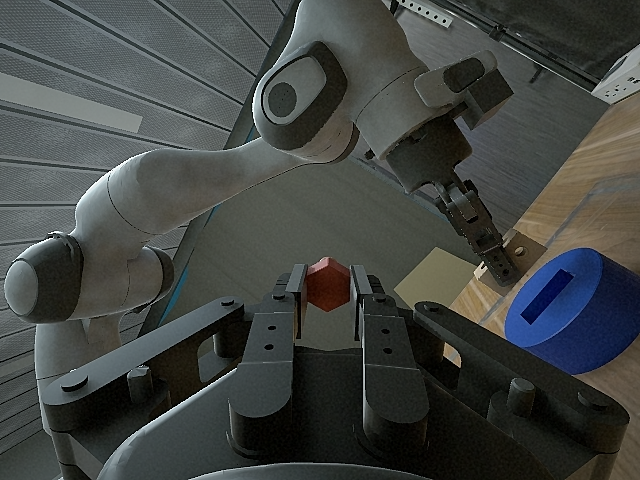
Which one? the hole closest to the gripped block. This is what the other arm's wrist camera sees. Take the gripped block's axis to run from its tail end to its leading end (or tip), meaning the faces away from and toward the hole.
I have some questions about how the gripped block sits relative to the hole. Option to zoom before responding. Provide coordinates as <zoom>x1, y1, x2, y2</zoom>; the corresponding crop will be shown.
<zoom>460, 180, 640, 360</zoom>
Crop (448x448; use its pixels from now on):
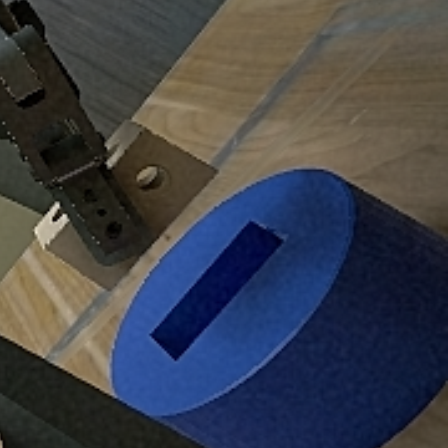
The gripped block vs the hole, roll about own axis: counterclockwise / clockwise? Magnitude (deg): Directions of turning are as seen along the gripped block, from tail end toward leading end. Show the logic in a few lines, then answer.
Across its leading end, its midline runs from (102, 280) to (206, 164)
Matched to the hole, that would run from (103, 282) to (204, 163)
So it's rolled about 5° clockwise
Answer: Clockwise, 5 degrees
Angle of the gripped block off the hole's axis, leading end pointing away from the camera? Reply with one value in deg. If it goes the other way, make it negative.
0
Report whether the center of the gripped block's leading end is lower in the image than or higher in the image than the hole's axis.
Higher
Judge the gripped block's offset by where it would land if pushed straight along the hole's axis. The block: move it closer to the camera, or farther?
Farther
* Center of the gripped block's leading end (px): (152, 224)
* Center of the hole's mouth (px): (214, 289)
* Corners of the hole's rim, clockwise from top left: (250, 220), (289, 235), (176, 361), (149, 335)
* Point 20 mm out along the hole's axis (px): (168, 260)
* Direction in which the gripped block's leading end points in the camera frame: [0.81, 0.56, -0.20]
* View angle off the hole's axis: 66 degrees
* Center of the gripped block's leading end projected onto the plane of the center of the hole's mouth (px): (240, 278)
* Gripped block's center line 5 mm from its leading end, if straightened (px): (141, 217)
